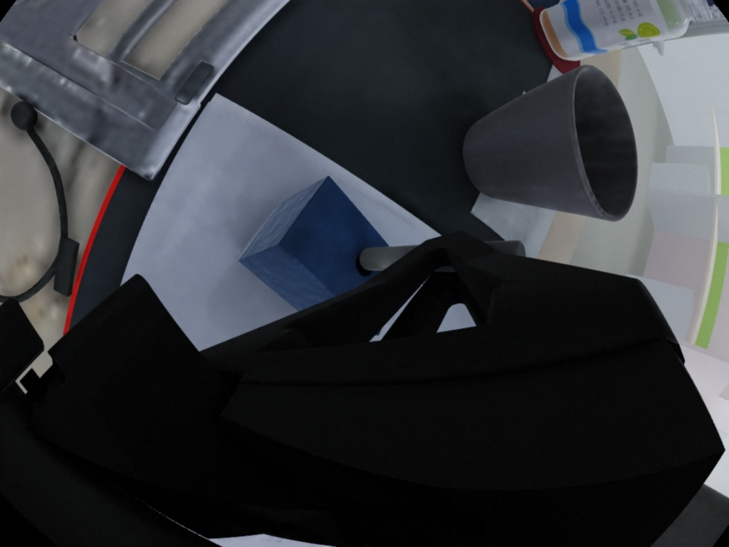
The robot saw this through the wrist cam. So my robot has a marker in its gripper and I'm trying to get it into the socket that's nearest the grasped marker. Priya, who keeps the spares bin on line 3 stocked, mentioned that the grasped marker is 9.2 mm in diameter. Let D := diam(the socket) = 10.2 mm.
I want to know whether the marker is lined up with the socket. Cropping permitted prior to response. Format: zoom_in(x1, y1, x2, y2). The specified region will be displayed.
zoom_in(320, 200, 420, 300)
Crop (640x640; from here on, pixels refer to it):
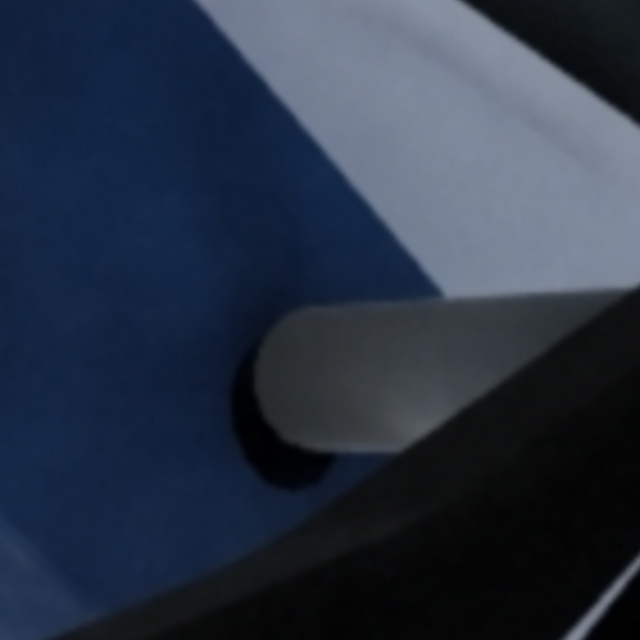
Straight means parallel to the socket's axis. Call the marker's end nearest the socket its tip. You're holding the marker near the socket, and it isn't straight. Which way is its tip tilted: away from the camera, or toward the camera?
away
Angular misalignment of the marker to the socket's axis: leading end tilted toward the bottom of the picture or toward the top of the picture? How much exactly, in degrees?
6.9° up
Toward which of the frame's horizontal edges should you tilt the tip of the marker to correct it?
Toward the bottom edge
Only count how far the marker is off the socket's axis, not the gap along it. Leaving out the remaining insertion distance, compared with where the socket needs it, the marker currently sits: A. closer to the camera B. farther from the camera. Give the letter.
B
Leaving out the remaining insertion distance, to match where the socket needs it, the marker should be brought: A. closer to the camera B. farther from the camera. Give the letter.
A
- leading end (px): (303, 378)
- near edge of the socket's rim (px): (232, 425)
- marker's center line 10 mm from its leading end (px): (410, 376)
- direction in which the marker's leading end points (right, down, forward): [-0.65, -0.02, 0.76]
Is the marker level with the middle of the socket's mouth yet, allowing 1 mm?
yes
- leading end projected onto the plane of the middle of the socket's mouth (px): (294, 380)
